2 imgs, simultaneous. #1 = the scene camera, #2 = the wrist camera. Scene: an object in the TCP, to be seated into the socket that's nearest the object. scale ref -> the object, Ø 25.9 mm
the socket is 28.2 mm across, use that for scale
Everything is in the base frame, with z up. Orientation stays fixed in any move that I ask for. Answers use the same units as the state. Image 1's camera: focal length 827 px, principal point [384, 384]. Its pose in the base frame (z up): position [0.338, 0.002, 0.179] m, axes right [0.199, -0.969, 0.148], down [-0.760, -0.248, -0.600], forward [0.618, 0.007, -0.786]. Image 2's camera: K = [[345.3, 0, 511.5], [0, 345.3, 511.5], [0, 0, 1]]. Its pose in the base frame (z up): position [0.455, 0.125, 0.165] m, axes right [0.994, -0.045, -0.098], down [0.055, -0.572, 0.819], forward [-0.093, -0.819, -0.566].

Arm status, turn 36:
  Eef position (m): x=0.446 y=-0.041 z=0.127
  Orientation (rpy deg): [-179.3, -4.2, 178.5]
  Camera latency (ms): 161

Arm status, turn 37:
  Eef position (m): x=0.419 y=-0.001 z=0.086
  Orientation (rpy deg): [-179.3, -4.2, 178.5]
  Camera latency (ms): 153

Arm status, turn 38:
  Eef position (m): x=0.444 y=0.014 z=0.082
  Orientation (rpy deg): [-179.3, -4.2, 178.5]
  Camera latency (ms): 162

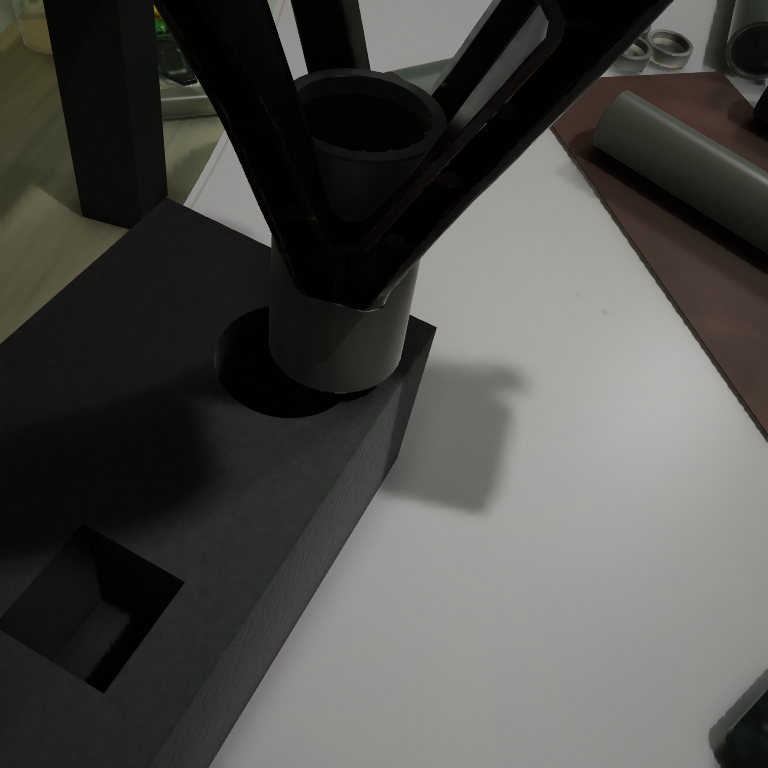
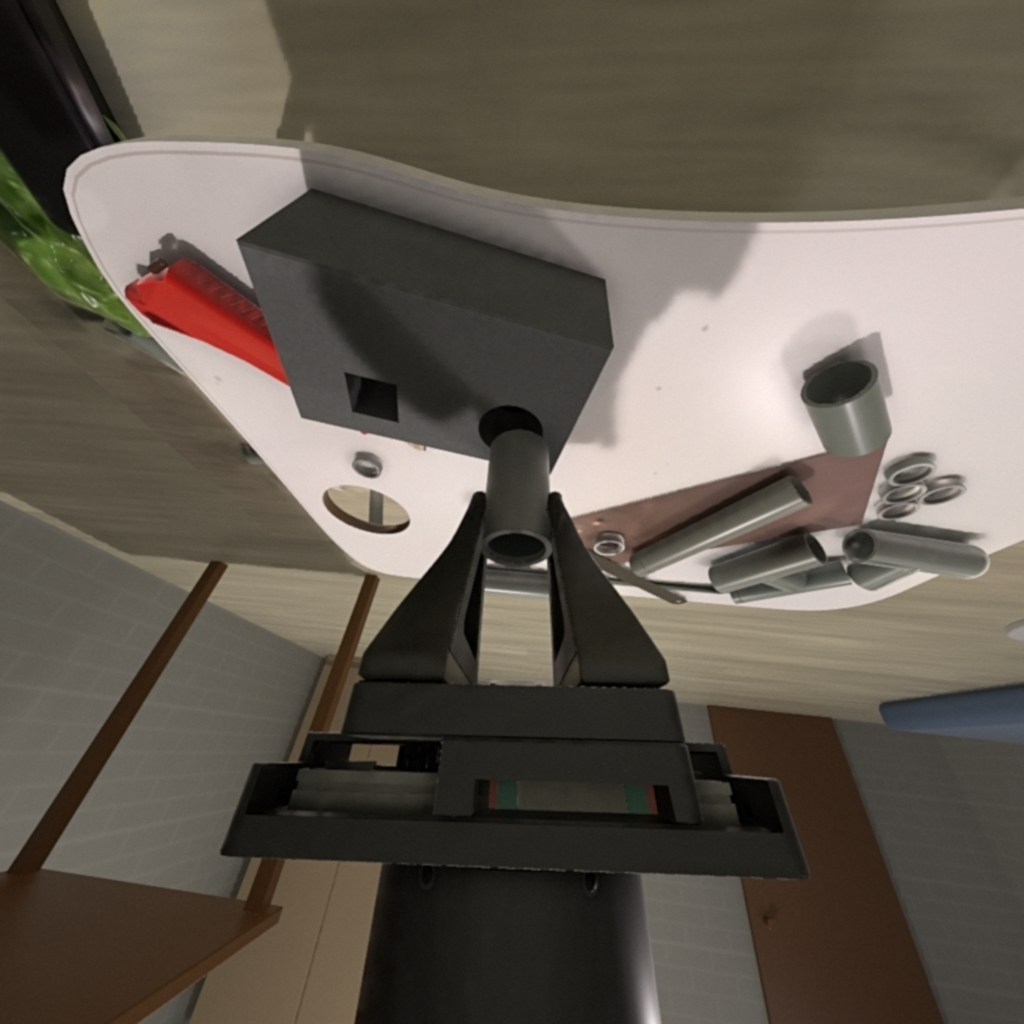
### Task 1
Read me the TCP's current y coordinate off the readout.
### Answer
0.014 m

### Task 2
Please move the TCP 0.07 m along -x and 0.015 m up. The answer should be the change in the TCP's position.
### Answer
x=-0.070 y=0.000 z=0.015
